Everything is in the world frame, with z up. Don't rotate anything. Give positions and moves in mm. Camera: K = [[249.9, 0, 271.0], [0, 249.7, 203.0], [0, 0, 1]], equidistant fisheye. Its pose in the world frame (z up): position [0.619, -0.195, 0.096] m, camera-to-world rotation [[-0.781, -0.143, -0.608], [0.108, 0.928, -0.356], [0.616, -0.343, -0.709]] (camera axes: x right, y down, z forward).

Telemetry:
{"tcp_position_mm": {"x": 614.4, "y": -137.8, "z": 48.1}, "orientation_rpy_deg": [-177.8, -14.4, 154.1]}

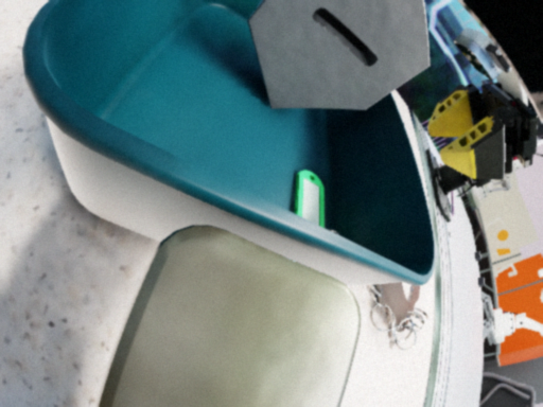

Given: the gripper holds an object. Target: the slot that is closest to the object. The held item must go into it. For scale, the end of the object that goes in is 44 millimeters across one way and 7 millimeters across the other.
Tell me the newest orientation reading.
[-177.8, -14.4, 154.1]

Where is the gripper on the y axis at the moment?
-137.8

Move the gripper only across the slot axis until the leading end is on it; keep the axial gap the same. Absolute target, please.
{"x": 591.9, "y": -131.7, "z": 62.2}
